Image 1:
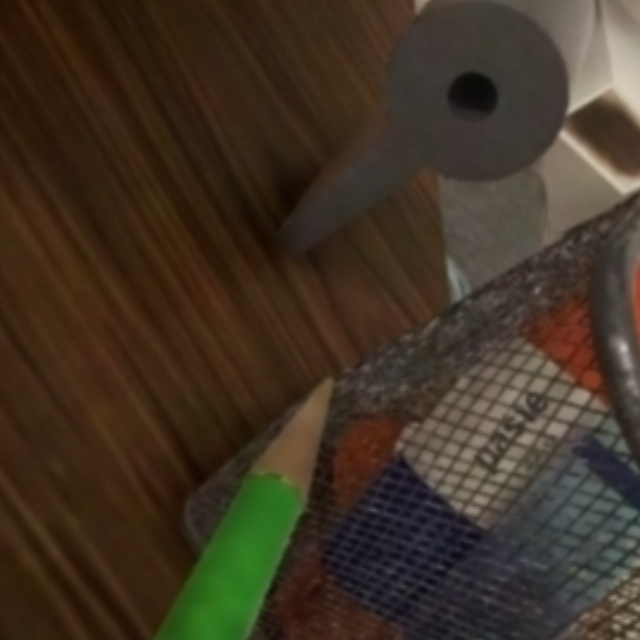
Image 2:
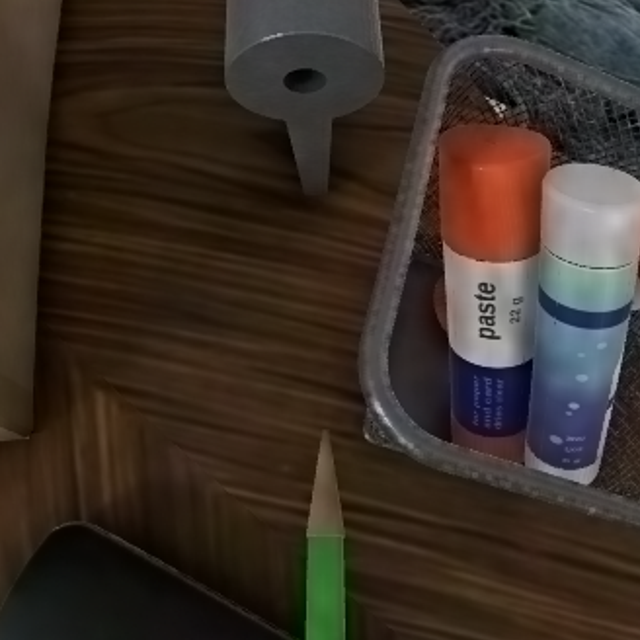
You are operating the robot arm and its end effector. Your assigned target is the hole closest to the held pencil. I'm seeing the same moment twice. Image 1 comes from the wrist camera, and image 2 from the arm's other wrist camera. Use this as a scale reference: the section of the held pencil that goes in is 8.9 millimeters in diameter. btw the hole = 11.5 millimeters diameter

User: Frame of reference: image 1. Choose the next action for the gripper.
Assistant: Swing the held pencil's back end 4° away from the viewer, pivoting on its leading end. Shift the held pencil 5 mm toward the viewer. Then push it straight in.
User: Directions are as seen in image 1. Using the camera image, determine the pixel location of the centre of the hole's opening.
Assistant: [472, 97]
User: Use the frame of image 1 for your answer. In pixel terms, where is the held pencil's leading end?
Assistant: [329, 380]
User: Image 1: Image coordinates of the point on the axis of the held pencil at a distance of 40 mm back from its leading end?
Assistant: [226, 588]
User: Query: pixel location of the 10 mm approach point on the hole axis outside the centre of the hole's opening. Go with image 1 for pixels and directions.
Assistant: [463, 116]
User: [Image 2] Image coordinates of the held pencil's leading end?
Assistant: [325, 430]
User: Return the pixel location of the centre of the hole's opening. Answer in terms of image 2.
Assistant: [304, 81]
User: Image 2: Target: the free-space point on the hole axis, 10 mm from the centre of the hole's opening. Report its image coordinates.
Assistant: [305, 110]
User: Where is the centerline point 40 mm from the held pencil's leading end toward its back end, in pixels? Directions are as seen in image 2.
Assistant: [325, 601]
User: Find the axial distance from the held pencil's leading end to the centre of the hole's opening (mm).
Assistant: 96 mm
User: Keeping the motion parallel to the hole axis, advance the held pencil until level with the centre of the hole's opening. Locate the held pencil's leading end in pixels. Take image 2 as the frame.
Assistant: [314, 89]
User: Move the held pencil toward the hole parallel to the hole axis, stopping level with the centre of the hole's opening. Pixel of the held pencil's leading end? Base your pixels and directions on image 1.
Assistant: [464, 117]
